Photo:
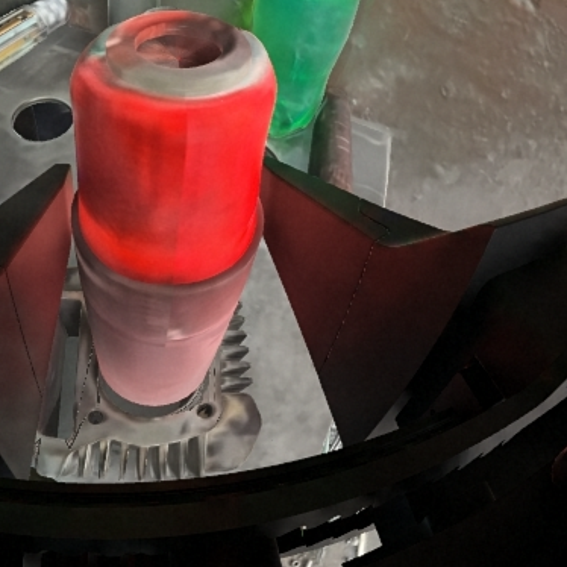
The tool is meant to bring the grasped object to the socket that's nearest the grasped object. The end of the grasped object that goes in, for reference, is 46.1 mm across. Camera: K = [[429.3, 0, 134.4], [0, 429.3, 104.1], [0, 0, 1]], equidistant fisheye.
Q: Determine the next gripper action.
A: Swing the grasped object's back end 7° toward the bottom of the picture, pivoting on its leading end. Then guide it straight in.
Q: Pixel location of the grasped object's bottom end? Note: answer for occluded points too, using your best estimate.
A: (154, 354)
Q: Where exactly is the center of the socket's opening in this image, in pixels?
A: (149, 370)
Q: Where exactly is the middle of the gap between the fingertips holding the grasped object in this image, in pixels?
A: (156, 180)
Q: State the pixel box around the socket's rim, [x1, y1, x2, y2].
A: [99, 325, 198, 416]
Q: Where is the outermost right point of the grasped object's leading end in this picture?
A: (209, 352)
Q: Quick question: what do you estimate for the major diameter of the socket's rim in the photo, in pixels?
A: 99
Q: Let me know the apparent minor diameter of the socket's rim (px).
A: 91
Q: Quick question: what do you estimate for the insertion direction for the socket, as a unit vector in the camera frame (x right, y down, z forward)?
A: [-0.02, 0.74, 0.67]
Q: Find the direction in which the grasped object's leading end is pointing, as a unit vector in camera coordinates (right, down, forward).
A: [0.00, 0.81, 0.58]
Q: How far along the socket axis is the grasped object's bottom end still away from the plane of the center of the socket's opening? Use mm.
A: Unclear from nearly end-on: roughly 26 to 48 mm. A side view would settle it.
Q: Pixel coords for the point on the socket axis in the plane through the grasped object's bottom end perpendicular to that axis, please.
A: (154, 354)
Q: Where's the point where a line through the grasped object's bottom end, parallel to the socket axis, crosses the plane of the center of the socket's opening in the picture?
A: (149, 370)
